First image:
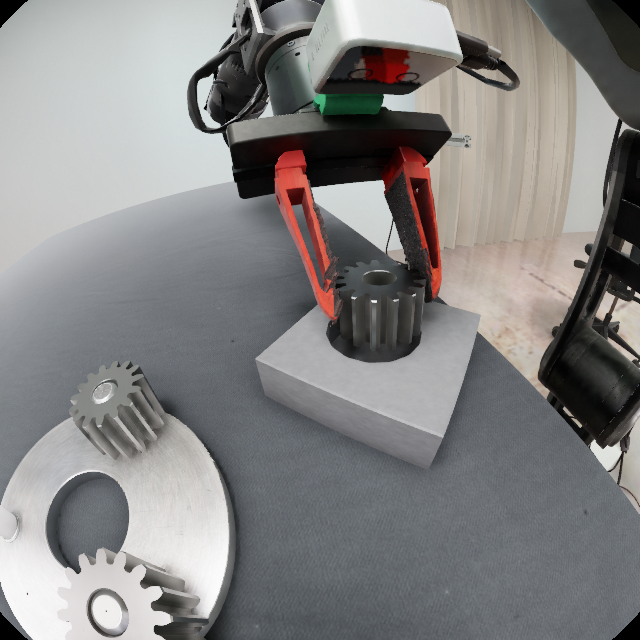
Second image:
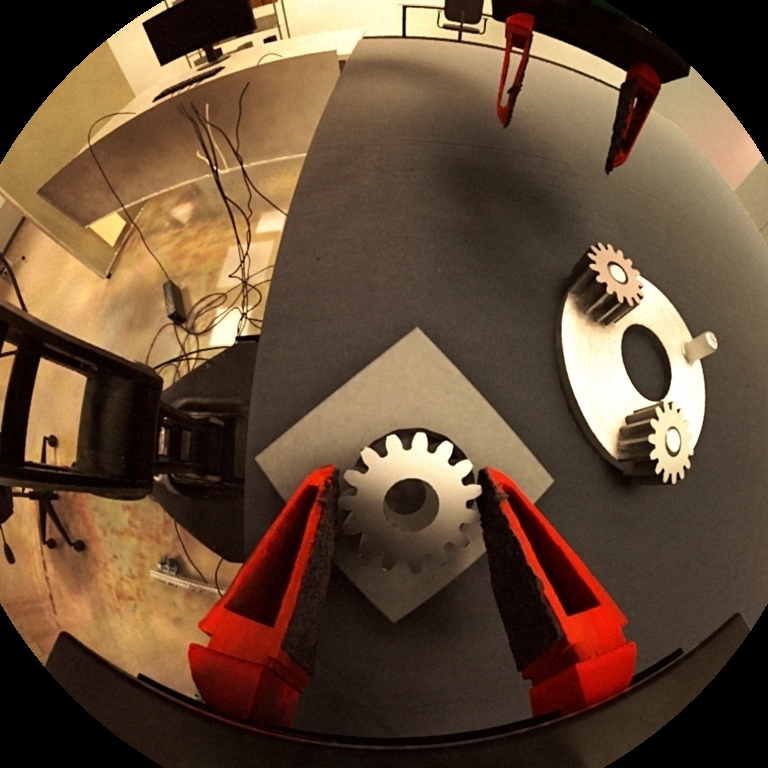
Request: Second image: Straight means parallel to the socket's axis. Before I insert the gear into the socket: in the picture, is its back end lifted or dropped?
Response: Dropped

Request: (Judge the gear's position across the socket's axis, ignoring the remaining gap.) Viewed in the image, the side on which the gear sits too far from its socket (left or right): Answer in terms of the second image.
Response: Left

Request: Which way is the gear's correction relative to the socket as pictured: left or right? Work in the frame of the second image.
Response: Right

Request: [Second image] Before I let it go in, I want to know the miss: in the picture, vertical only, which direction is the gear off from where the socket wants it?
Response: Down

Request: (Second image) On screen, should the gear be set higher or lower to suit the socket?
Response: higher

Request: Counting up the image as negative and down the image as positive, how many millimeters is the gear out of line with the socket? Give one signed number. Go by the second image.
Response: +1.4 mm
